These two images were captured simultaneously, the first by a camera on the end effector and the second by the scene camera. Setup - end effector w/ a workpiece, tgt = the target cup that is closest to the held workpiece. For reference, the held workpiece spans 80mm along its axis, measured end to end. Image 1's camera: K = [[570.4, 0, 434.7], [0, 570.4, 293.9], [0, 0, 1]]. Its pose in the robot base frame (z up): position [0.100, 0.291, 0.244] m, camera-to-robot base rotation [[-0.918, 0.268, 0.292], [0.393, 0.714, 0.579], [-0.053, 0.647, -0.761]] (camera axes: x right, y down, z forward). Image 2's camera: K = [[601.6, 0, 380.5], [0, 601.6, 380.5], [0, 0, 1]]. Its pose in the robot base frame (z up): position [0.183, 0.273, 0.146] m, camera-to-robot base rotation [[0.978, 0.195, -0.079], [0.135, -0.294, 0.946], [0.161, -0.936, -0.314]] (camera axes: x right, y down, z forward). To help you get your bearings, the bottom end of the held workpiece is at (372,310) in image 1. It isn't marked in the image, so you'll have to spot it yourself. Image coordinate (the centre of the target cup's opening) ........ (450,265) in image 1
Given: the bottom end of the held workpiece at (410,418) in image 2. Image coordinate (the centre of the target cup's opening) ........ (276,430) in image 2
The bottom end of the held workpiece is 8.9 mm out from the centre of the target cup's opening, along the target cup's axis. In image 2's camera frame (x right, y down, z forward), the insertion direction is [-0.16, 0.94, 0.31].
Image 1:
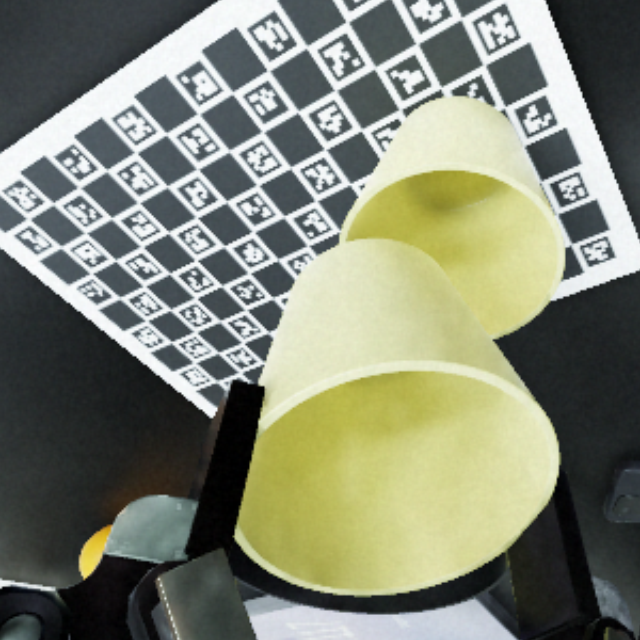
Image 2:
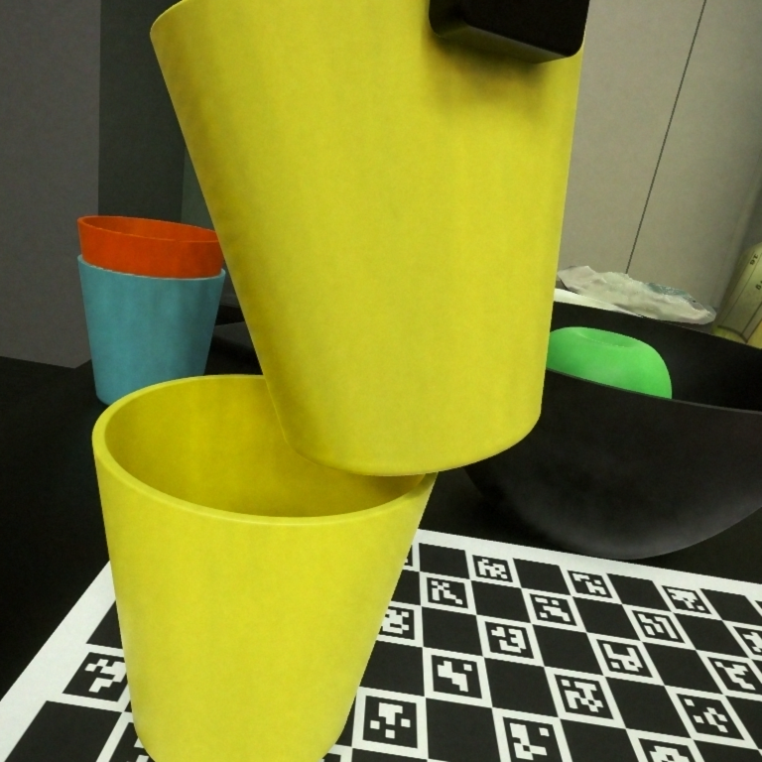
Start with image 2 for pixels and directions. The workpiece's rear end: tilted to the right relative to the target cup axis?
no
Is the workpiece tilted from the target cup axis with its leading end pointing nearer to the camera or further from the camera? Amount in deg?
further, 1°
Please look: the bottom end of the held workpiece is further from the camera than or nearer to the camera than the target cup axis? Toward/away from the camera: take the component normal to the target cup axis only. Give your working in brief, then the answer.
Image 2: leading end at (410,418), target cup at (276,430)
Image 1: leading end at (372,310), target cup at (450,265)
Let g be the gap along the axis, d the offset away from image 2's camera, and s the offset to the right in image 2
s ≈ 30.4 mm
In image 2 it looks 5.9 mm out along the axis: 0.91 g + 0.41 d - 0.05 s = 5.9
In image 1 it looks -26.6 mm across the axis (right is positive): 0.54 d - 0.84 s = -26.6
Solving: g = 9.0 mm, d = -2.0 mm
Answer: nearer
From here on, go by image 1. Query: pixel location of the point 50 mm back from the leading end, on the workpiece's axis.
(386,407)
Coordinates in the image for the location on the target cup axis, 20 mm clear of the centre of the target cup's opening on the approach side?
(448,304)
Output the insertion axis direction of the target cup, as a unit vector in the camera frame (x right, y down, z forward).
[0.05, -0.65, 0.76]
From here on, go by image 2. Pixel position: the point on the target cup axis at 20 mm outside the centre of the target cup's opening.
(285,349)
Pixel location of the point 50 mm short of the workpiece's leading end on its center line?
(386,191)
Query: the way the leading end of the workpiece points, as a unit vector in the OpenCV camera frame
[0.11, 0.94, 0.33]
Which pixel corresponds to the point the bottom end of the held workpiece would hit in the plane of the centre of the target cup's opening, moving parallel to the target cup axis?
(403,453)
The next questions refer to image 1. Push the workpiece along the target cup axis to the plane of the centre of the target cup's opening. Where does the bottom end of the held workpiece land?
(375,294)
